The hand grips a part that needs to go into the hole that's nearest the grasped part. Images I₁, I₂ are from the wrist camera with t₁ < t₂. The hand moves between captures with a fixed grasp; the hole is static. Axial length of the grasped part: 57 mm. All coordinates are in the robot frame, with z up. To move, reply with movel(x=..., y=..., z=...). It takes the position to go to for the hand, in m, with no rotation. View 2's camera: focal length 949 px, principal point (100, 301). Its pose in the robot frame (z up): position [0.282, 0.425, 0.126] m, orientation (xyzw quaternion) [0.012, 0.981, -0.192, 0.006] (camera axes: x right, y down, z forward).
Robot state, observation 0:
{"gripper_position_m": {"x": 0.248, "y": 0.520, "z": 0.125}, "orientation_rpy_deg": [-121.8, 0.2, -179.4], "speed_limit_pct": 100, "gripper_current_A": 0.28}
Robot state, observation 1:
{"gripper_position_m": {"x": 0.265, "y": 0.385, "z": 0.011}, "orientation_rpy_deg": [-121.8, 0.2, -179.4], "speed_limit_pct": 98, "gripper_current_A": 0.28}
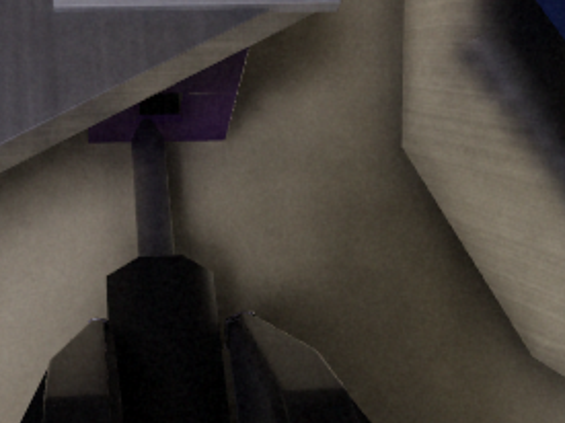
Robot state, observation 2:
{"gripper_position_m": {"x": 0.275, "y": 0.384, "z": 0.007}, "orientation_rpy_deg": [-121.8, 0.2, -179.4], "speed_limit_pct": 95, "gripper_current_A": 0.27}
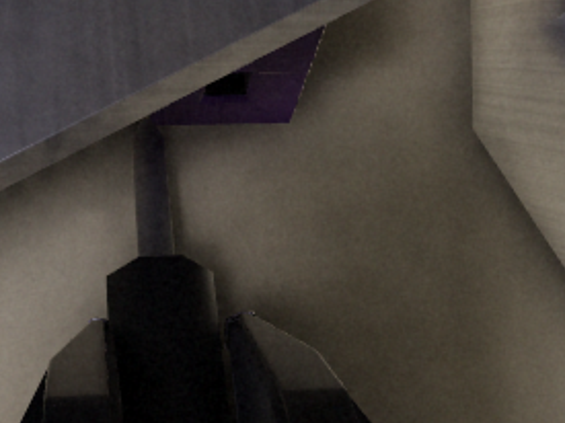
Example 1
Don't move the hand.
movel(x=0.275, y=0.384, z=0.007)
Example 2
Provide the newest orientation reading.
[-121.8, 0.2, -179.4]
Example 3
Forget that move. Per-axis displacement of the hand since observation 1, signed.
{"x": 0.010, "y": -0.001, "z": -0.004}
